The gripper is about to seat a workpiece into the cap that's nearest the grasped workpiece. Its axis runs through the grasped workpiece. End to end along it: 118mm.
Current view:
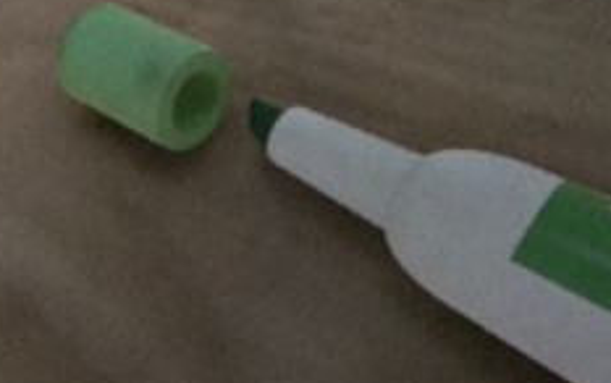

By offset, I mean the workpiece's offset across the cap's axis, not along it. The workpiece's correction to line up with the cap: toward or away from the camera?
Toward
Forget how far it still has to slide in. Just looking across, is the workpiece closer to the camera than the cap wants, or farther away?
farther away
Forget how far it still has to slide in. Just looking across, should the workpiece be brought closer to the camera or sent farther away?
closer
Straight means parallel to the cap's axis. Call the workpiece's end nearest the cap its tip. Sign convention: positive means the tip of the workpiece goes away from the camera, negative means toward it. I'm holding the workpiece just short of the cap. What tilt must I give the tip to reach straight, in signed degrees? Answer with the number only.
-2
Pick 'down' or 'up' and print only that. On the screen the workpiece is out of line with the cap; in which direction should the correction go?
down
